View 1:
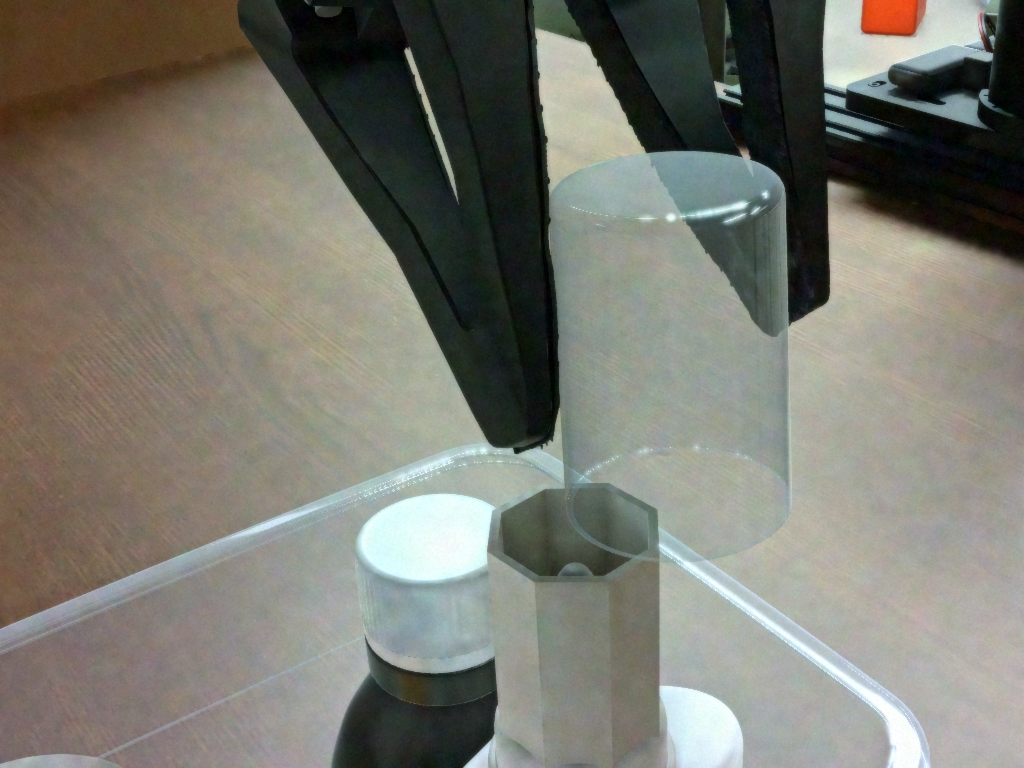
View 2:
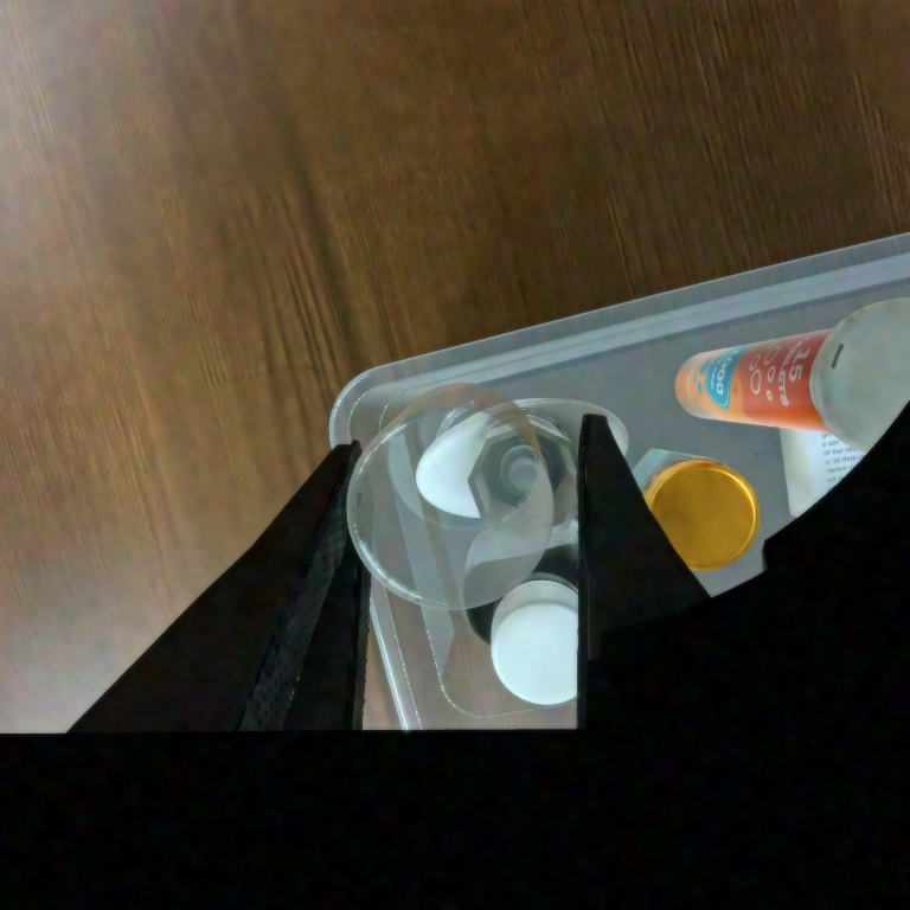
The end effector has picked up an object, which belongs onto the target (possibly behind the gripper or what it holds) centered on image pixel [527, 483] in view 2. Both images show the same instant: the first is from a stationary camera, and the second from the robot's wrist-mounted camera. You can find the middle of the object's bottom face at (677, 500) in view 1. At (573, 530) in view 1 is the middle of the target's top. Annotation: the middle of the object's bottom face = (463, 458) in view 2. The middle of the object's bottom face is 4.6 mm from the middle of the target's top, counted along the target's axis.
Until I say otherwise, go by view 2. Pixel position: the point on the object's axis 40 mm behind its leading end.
(451, 502)
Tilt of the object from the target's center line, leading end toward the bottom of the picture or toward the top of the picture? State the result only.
Up
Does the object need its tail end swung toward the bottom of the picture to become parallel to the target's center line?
No
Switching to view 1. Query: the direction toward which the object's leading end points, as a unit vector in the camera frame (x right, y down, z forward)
[0.09, 0.90, 0.44]
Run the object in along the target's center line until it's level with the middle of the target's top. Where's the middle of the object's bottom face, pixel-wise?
(677, 527)
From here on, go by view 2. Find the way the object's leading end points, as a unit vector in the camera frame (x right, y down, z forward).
[0.06, -0.16, 0.99]
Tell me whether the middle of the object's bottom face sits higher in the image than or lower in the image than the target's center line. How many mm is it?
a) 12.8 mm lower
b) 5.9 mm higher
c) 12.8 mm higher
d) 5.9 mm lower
b
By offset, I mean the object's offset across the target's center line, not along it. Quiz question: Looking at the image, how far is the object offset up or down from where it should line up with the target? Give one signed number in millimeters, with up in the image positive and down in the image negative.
+5.9 mm
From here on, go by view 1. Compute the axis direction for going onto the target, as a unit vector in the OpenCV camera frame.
[0.05, 0.87, 0.49]
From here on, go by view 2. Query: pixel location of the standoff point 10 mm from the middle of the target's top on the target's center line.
(529, 490)
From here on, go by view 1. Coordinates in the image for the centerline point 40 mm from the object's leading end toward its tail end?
(667, 233)
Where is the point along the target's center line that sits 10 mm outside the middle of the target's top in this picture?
(571, 471)
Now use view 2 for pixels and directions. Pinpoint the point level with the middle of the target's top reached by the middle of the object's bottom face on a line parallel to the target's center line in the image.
(464, 456)
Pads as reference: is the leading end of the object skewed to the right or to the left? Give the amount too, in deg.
0 degrees
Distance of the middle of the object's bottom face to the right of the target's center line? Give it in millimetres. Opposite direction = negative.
-13.6
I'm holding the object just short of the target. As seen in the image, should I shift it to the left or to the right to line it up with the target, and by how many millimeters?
To the right, 13.6 mm
